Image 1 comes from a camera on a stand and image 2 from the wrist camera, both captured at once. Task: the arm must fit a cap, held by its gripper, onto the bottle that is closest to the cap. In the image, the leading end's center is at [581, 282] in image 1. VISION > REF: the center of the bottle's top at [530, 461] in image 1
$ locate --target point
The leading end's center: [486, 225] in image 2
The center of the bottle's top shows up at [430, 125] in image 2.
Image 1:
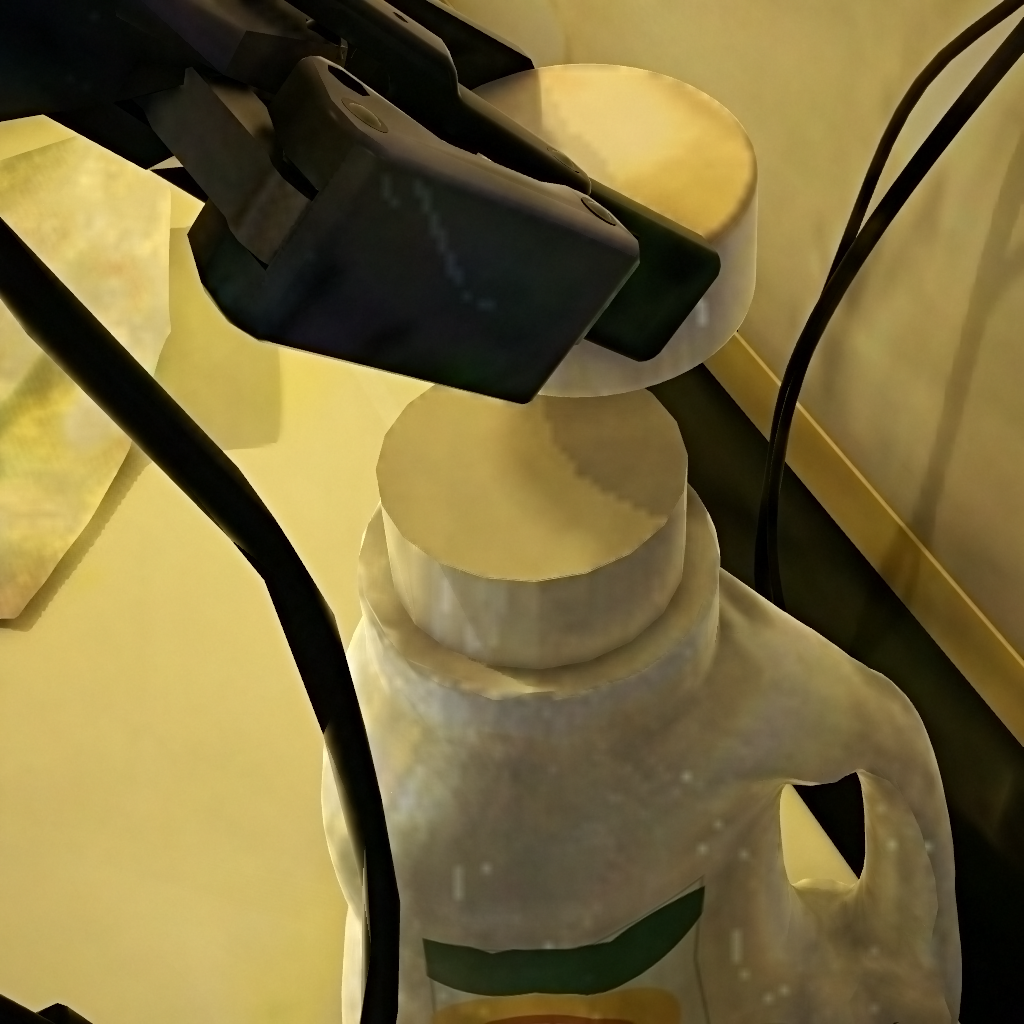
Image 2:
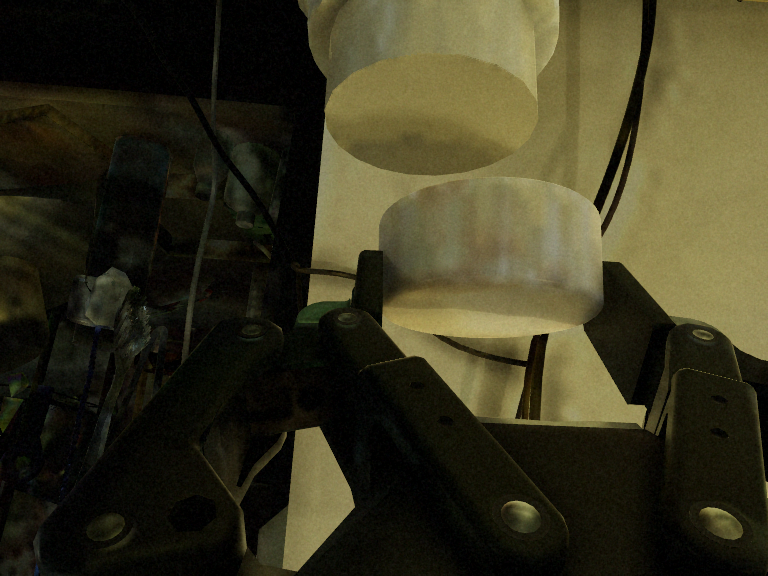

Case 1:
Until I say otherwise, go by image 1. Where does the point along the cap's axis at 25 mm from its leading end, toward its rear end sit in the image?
[578, 169]
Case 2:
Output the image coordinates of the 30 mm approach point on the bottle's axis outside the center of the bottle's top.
[523, 336]
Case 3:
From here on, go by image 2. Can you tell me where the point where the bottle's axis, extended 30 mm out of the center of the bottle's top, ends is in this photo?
[428, 230]
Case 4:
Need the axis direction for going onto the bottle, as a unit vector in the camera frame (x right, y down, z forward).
[0.04, -0.95, 0.30]
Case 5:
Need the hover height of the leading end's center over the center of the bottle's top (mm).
18.7 mm
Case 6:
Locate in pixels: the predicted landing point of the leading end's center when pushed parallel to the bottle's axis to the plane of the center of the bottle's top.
[485, 167]
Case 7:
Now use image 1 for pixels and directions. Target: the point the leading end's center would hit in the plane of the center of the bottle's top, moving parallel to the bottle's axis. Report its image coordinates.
[583, 358]
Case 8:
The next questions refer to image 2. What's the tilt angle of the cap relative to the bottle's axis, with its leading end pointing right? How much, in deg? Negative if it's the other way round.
0.3
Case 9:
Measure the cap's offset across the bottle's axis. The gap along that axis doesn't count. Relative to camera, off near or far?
Far
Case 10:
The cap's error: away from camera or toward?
Away from the camera.
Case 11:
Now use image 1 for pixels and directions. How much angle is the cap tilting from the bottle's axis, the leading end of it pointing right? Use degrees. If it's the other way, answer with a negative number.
-0.2
